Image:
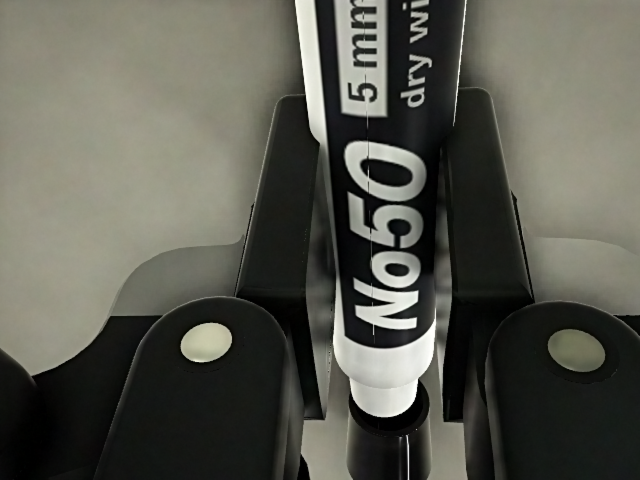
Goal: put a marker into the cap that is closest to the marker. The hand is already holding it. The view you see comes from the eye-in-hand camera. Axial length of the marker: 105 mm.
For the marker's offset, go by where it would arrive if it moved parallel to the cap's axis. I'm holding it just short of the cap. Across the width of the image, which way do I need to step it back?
To the right.

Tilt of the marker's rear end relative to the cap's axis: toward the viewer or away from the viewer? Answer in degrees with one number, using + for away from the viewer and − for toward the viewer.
0

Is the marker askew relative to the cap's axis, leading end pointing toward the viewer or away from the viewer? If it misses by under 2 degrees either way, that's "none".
none

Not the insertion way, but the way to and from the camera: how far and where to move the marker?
1.5 mm farther from the camera

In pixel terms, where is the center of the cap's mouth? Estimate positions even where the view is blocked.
(388, 400)

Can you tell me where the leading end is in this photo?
(383, 388)

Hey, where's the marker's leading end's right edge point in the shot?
(416, 389)

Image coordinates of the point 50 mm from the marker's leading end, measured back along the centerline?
(381, 169)

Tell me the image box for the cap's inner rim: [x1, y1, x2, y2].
[354, 371, 423, 431]

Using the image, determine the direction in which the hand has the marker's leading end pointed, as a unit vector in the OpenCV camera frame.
[0.08, 0.73, 0.68]

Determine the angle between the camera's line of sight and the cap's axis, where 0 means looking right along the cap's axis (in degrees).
32 degrees

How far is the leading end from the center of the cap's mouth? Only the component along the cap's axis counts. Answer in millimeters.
6.3 mm

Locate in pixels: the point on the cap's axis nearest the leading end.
(388, 381)

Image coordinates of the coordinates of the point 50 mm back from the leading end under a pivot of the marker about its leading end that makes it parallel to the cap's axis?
(381, 169)

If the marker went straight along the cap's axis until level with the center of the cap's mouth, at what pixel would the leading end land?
(383, 406)
